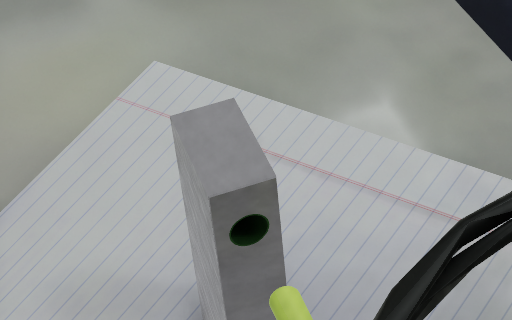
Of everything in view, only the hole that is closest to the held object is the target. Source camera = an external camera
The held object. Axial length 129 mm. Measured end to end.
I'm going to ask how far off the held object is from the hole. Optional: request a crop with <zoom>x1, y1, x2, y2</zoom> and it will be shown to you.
<zoom>170, 150, 340, 320</zoom>
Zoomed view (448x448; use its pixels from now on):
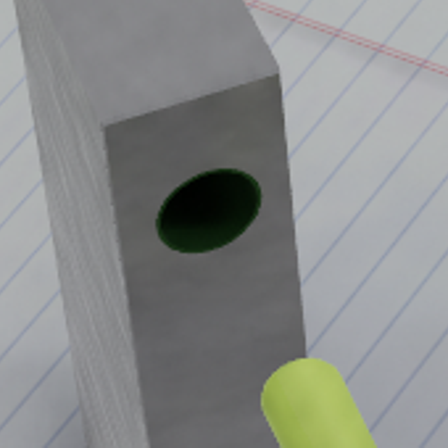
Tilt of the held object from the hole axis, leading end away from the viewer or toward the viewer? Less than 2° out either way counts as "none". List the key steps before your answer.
If it were straight, the held object would be seen about 50° from end-on
It's seen about 50° from end-on
Its back end leans 50 - 50 = 0°
So: none
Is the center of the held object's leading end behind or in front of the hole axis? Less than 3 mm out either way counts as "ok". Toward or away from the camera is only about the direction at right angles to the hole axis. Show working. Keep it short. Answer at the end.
Leading end at (296, 381), hole at (209, 211)
Gap along the axis ≈ 29.2 mm
Pushed straight in, it lands at (220, 229)
Its miss has a component of 21.5 px away from the viewer
Scale that way ≈ 5.12 px/mm
Offset = 21.5 / 5.12 = 4.2 mm
So: Behind
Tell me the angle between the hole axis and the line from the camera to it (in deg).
47°
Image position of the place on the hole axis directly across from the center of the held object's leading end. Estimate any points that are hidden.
(284, 363)
